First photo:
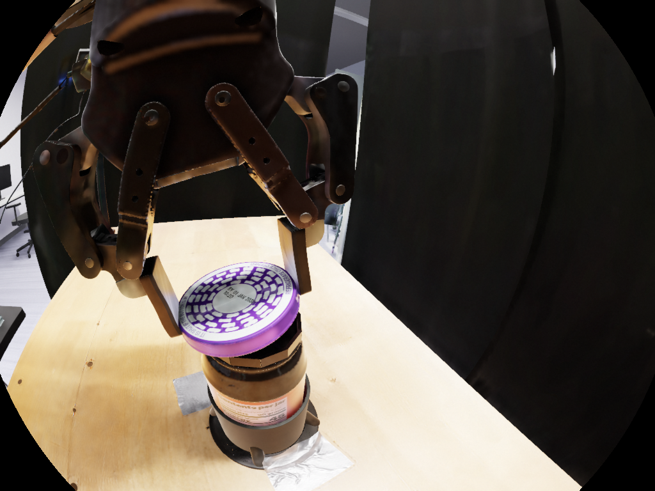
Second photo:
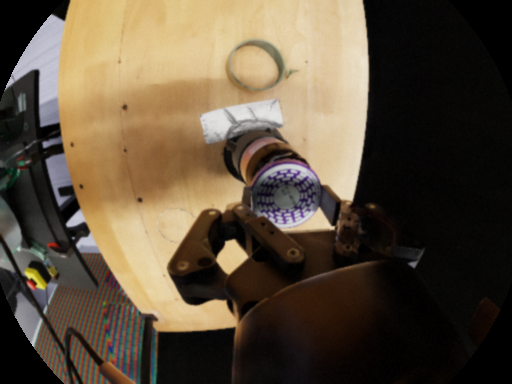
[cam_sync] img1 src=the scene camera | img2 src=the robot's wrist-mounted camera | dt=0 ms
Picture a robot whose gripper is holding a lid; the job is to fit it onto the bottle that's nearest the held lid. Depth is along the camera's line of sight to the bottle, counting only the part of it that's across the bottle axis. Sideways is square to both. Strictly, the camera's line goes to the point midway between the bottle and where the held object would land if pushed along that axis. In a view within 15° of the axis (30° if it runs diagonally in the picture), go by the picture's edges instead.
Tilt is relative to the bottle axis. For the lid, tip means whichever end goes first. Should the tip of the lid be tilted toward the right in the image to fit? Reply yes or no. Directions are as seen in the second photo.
no
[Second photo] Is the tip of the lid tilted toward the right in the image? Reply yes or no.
yes
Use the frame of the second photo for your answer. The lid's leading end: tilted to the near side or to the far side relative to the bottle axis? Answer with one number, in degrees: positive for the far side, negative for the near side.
9
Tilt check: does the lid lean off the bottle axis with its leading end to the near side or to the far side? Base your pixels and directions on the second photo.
far side
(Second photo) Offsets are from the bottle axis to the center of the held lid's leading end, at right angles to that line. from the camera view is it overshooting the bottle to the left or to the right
to the left
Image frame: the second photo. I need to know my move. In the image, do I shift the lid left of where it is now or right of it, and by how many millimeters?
Right of it, 7.8 mm
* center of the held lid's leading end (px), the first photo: [237, 307]
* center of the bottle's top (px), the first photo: [251, 319]
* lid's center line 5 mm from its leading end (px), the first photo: [235, 300]
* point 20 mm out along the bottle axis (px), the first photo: [249, 291]
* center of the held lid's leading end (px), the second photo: [285, 194]
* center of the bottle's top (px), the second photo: [287, 184]
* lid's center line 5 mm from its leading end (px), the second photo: [286, 196]
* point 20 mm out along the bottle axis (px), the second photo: [296, 192]
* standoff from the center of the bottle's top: 13.2 mm
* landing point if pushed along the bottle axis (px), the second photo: [280, 188]
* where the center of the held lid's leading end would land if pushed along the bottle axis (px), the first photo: [239, 325]
